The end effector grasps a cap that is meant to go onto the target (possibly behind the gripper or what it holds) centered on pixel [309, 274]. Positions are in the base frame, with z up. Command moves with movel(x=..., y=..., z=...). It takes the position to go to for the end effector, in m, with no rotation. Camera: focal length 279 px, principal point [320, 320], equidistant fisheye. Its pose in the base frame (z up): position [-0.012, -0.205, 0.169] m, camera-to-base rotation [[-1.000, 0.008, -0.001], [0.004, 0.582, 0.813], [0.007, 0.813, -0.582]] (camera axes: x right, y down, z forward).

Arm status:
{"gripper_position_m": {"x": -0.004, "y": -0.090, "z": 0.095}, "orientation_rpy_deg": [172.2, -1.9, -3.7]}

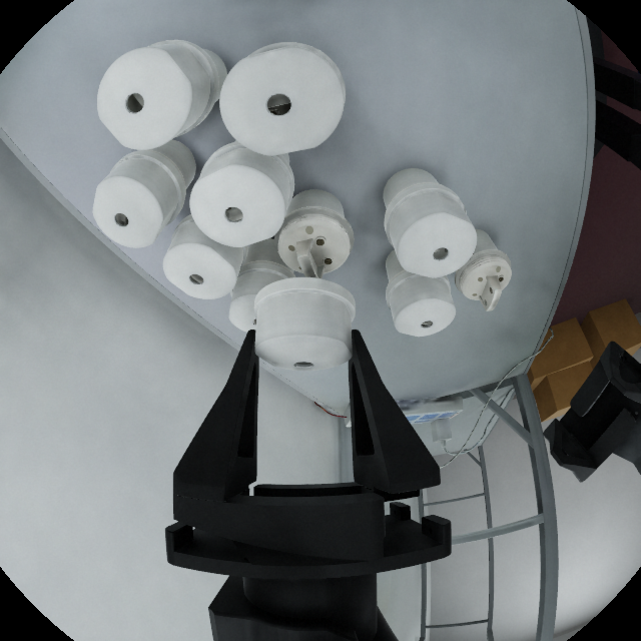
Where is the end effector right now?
{"x": -0.004, "y": -0.090, "z": 0.095}

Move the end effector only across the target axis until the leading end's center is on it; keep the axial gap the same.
movel(x=-0.006, y=-0.092, z=0.095)

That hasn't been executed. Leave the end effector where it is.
movel(x=-0.004, y=-0.090, z=0.095)
